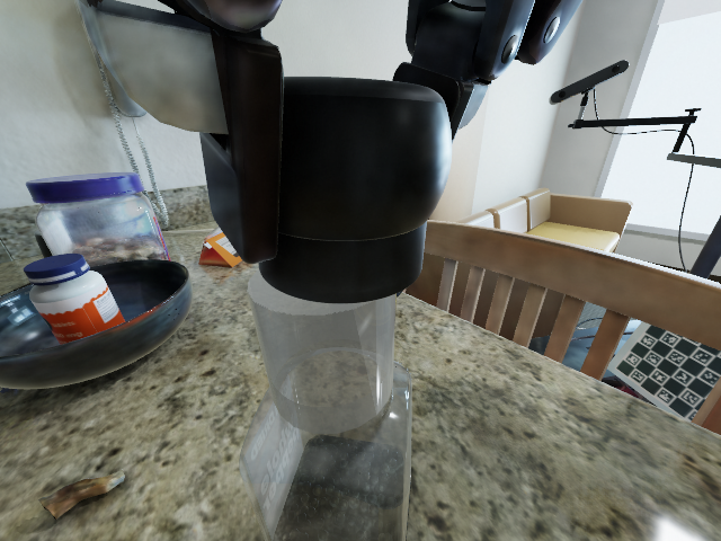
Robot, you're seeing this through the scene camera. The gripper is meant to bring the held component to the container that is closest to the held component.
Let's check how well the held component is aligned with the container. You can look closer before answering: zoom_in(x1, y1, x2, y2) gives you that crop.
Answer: zoom_in(170, 20, 530, 380)
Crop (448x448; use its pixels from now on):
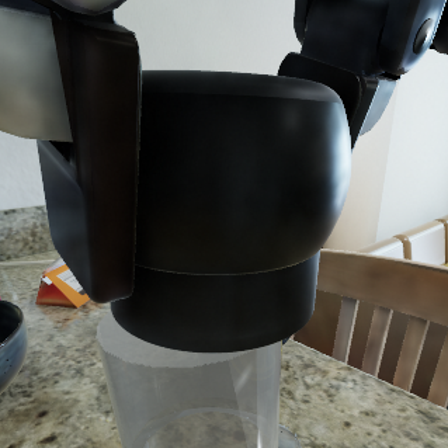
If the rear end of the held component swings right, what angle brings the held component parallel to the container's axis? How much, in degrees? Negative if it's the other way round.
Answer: -3
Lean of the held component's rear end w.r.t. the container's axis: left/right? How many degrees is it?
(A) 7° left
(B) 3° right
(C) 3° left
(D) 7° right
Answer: B
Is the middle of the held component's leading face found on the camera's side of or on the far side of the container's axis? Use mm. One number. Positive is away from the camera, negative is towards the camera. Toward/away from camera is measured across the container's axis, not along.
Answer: 4.3
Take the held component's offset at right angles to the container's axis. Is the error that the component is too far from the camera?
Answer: Yes
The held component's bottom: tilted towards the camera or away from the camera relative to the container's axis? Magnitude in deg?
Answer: 4° away
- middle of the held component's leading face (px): [214, 296]
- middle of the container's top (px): [191, 316]
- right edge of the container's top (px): [280, 308]
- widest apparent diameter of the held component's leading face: 202 px
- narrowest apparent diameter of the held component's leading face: 93 px
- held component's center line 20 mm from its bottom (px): [214, 212]
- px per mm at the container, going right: 4.3
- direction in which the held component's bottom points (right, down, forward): [-0.03, 0.87, 0.49]
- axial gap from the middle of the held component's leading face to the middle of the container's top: 2.8 mm
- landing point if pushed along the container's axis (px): [215, 306]
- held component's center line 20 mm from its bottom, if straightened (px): [209, 211]
